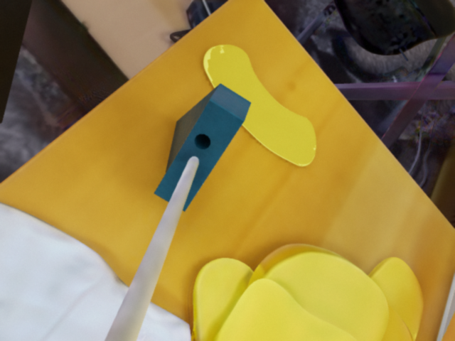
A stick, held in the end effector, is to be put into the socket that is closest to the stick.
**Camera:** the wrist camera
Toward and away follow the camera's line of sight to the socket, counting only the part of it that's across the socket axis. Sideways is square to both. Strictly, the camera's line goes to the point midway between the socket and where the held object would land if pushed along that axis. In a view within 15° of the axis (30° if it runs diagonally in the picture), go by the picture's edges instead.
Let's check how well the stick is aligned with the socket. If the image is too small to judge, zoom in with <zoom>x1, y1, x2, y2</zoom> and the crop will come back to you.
<zoom>140, 100, 240, 200</zoom>
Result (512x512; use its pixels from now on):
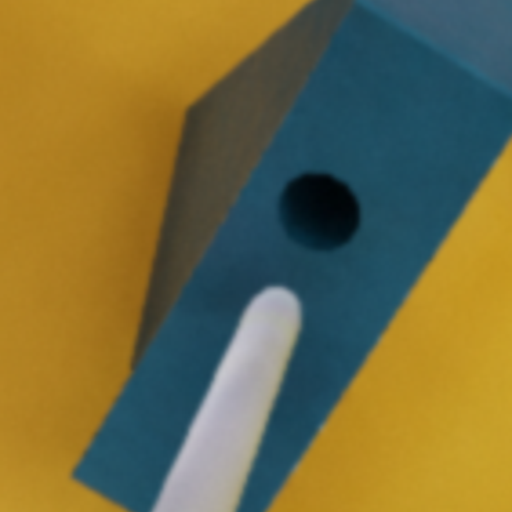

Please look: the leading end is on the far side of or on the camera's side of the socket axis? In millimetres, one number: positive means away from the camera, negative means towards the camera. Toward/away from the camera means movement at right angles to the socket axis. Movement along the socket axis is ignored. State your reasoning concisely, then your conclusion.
Leading end at (279, 303), socket at (318, 212)
Gap along the axis ≈ 1.9 mm
Pushed straight in, it lands at (284, 294)
Its miss has a component of 88.5 px away from the camera
Scale that way ≈ 9.99 px/mm
Offset = 88.5 / 9.99 = 8.9 mm
Answer: 8.9
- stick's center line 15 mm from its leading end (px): (249, 377)
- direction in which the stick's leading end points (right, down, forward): [0.10, -0.44, 0.89]
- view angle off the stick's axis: 27°
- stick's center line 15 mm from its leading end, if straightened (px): (240, 376)
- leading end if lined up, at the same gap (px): (314, 220)
